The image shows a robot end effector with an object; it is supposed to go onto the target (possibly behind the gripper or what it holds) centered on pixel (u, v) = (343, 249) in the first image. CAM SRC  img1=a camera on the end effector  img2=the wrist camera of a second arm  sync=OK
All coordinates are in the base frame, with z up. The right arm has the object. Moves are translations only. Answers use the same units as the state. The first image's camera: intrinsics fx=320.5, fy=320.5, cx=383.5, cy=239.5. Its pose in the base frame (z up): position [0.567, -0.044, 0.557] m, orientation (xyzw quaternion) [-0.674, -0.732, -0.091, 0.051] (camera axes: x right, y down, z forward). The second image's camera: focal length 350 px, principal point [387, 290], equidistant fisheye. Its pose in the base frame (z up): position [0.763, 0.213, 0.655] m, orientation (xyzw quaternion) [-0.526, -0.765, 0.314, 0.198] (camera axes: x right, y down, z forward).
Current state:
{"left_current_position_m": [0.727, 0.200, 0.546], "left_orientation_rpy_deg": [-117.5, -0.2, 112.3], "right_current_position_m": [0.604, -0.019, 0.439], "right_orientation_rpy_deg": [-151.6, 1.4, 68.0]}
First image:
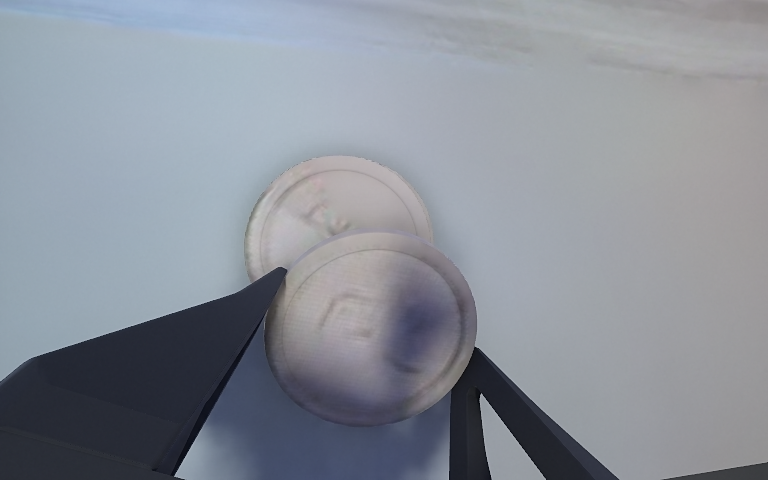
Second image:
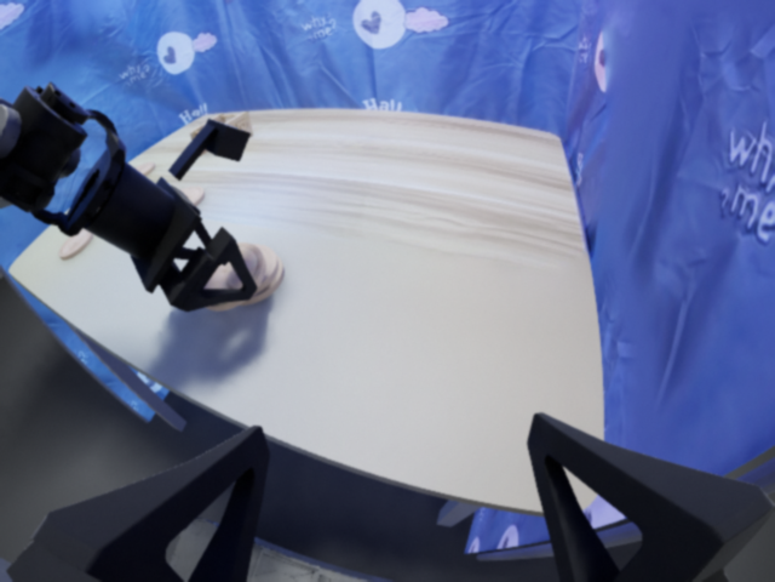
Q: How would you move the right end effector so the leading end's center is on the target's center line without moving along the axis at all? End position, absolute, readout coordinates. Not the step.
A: [0.576, -0.032, 0.439]
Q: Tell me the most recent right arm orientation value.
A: [-151.6, 1.4, 68.0]
